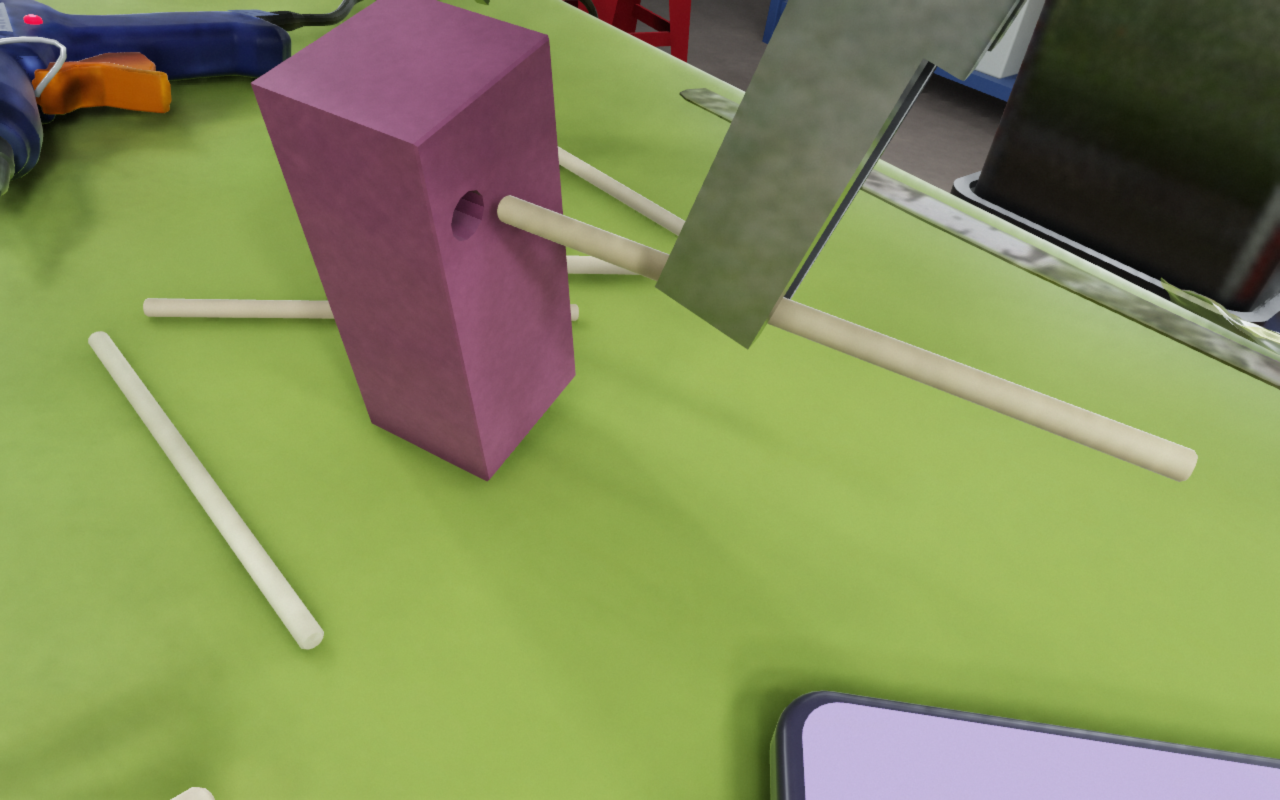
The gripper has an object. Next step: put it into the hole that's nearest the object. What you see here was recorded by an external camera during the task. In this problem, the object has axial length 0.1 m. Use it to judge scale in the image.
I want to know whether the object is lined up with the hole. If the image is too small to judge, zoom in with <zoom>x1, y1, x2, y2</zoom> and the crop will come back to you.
<zoom>400, 40, 720, 360</zoom>
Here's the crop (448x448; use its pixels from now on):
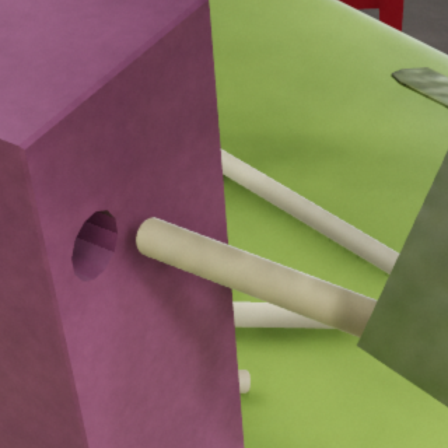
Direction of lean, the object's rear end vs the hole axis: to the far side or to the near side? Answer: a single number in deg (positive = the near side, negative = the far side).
-1
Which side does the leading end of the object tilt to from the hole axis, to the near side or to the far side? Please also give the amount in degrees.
near side, 1°
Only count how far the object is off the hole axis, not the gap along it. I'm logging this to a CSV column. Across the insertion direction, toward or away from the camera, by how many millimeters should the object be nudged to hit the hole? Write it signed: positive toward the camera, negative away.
2.2
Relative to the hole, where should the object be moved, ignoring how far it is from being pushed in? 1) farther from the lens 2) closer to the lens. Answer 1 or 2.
2
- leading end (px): (144, 234)
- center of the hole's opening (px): (95, 246)
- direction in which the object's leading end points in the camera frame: [-0.88, -0.38, 0.30]
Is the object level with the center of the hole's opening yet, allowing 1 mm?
no
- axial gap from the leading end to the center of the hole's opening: 4.0 mm
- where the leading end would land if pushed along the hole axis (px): (115, 222)
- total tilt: 1°
